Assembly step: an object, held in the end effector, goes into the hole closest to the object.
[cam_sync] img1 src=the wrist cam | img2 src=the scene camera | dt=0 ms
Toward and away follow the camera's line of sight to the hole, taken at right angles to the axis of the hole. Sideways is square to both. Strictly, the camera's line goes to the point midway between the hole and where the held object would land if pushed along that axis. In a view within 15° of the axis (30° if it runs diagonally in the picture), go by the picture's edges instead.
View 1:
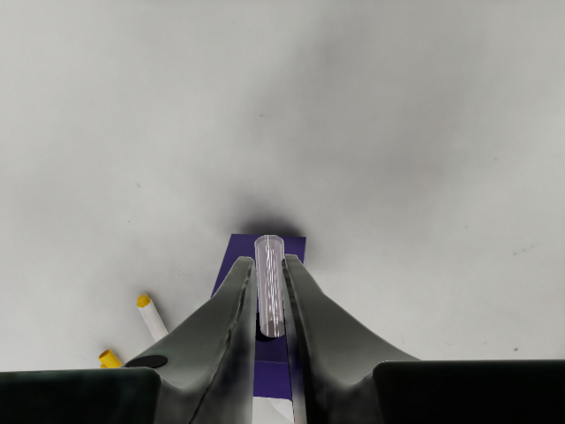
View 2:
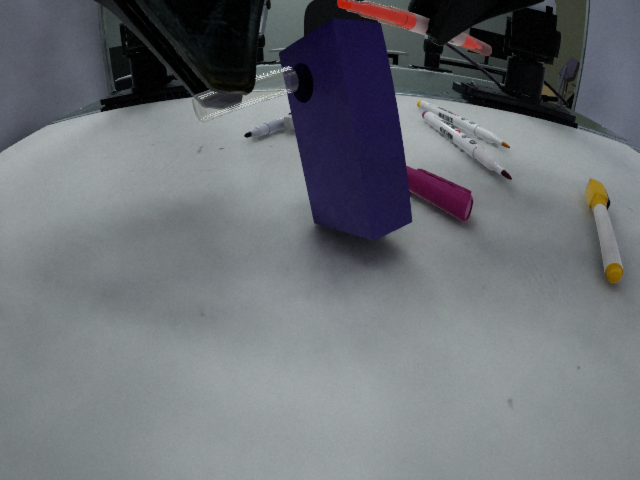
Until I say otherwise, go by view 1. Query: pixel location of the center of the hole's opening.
[264, 325]
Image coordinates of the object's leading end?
[274, 328]
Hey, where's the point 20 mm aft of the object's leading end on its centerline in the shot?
[271, 280]
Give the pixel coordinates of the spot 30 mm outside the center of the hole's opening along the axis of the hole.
[261, 261]
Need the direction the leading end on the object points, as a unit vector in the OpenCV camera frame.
[0.04, 0.90, 0.43]
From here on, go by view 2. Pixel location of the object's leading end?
[290, 79]
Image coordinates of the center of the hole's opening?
[301, 82]
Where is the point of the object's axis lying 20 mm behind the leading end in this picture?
[240, 94]
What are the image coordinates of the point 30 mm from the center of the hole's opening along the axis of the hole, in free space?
[218, 95]
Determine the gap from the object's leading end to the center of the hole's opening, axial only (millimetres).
2 mm
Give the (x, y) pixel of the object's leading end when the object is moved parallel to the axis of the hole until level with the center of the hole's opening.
[294, 78]
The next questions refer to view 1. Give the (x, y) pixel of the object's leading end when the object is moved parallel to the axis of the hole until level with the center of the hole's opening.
[274, 331]
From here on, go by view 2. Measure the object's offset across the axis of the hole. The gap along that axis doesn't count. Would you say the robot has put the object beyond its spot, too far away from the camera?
Yes
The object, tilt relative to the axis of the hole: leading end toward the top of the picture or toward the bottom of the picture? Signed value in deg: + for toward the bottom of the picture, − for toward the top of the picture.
-7.5
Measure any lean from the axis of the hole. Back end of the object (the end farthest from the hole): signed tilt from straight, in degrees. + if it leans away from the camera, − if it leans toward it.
-3.4°
